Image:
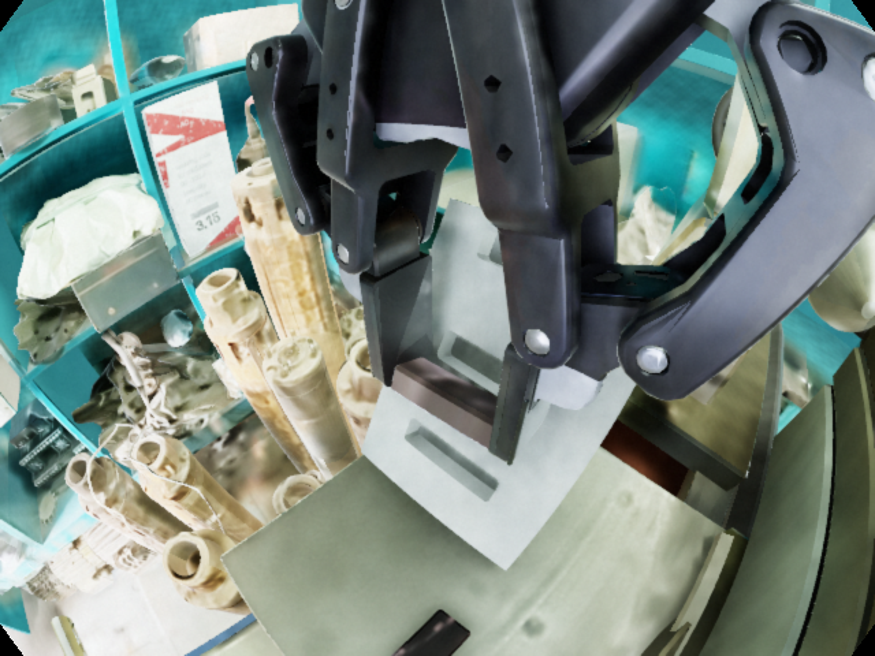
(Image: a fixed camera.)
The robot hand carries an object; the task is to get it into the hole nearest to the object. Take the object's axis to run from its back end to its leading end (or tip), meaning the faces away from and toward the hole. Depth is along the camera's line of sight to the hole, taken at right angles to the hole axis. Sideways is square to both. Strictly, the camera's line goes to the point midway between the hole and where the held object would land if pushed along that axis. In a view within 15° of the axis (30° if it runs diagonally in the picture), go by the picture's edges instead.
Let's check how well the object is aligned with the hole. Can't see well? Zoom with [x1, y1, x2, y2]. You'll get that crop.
[360, 240, 640, 520]
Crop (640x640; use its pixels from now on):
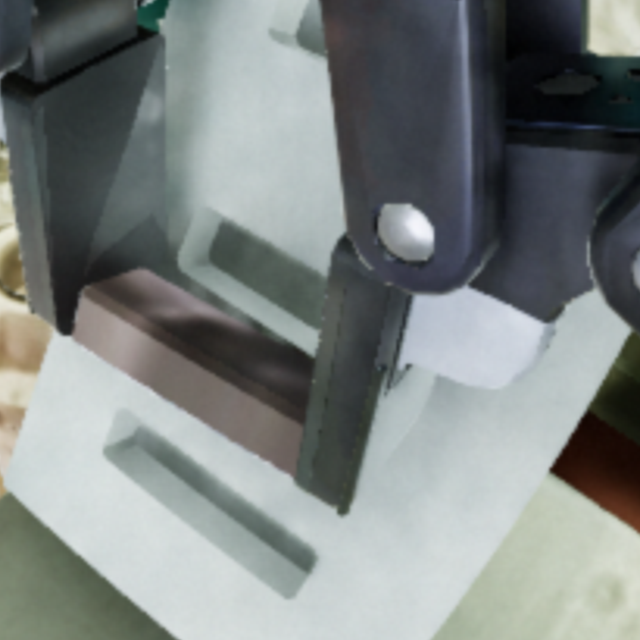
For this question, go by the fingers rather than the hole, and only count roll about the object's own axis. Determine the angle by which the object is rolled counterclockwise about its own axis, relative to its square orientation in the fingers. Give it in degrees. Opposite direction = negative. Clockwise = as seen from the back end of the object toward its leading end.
1.0
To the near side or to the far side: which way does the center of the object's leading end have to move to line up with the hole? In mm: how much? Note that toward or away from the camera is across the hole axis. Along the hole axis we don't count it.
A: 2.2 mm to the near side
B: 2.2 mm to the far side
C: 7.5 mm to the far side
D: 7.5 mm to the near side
D
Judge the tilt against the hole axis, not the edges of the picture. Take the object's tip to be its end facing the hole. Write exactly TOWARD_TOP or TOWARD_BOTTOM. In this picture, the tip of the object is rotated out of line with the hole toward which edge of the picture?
TOWARD_TOP
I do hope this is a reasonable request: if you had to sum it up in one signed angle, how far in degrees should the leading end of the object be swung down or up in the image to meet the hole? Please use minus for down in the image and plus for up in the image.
-3.4°
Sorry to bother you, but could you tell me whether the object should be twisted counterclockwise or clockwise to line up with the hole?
Clockwise
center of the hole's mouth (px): (297, 303)
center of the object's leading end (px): (240, 351)
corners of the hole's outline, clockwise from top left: (199, 201), (441, 344), (403, 414), (173, 266)
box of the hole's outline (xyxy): [173, 201, 441, 414]
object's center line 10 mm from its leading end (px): (199, 372)
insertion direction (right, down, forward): [0.57, -0.05, 0.82]
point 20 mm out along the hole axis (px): (219, 329)
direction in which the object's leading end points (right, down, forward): [0.57, -0.11, 0.81]
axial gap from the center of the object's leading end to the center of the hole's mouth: 5.9 mm
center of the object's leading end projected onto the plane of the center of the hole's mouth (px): (262, 342)
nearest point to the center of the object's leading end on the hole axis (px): (277, 310)
